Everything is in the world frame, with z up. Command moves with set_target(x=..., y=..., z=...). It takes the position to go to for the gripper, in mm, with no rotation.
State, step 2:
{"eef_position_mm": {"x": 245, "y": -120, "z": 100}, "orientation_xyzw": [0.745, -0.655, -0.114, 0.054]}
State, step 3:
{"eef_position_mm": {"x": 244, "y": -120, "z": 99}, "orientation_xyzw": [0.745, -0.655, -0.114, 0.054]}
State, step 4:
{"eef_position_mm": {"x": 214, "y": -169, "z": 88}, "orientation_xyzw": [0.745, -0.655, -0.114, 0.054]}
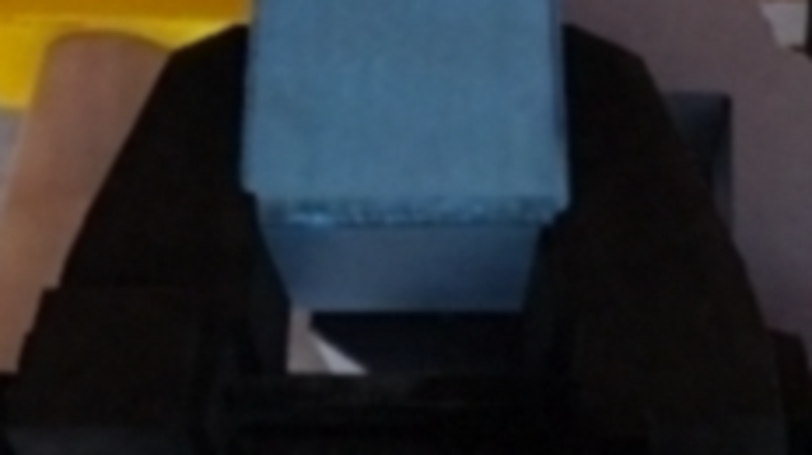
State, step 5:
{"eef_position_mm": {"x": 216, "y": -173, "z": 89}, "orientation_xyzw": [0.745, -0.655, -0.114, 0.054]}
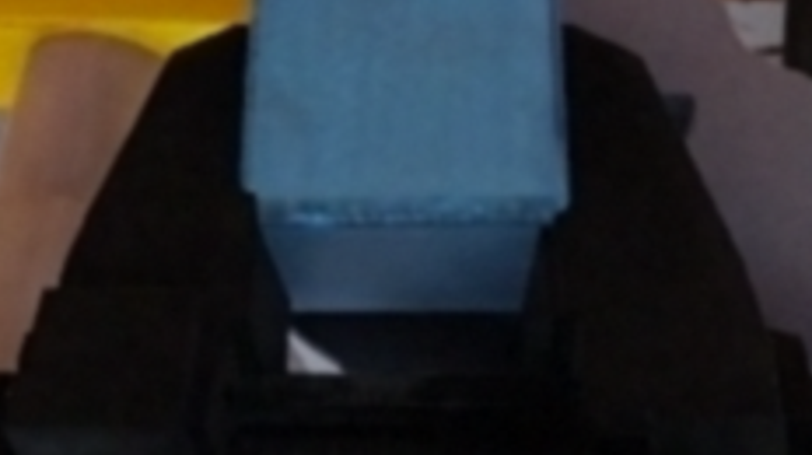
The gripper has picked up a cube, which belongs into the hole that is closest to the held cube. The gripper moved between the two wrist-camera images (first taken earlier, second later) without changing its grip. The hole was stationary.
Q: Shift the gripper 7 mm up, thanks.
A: set_target(x=216, y=-173, z=96)
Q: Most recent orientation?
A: [0.745, -0.655, -0.114, 0.054]
